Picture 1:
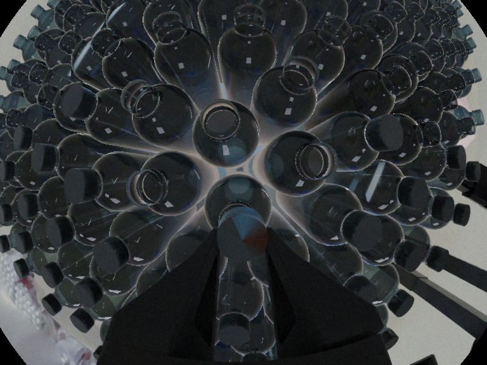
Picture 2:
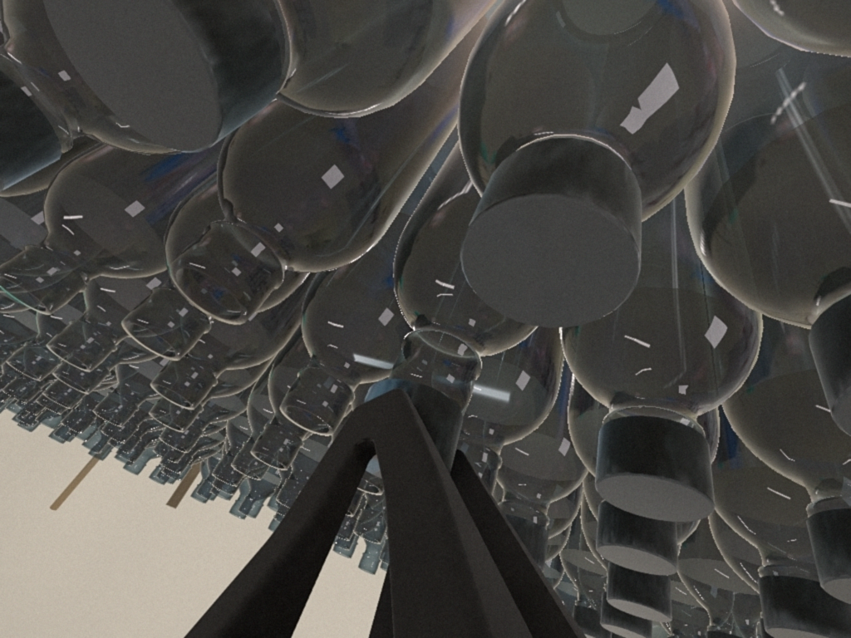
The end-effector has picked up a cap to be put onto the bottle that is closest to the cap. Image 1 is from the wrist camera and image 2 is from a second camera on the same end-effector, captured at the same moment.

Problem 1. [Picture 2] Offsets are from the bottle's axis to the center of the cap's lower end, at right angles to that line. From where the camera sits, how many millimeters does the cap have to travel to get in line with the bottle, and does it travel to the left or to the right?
2 mm, to the right
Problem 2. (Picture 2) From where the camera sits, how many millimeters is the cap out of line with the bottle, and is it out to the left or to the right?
2 mm, to the left
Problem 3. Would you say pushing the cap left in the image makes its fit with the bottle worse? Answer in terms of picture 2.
Yes
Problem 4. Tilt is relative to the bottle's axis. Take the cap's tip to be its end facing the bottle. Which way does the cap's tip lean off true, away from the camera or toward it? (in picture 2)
Away
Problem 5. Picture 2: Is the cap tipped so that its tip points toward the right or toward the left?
Its tip points toward the left.
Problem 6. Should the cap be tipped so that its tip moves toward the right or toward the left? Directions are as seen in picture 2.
Its tip should move toward the right.
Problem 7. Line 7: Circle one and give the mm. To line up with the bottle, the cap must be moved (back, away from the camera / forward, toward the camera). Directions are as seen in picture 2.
Back, away from the camera, 2 mm
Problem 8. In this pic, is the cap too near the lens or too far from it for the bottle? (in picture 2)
Too near
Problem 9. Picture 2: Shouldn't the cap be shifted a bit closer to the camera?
No
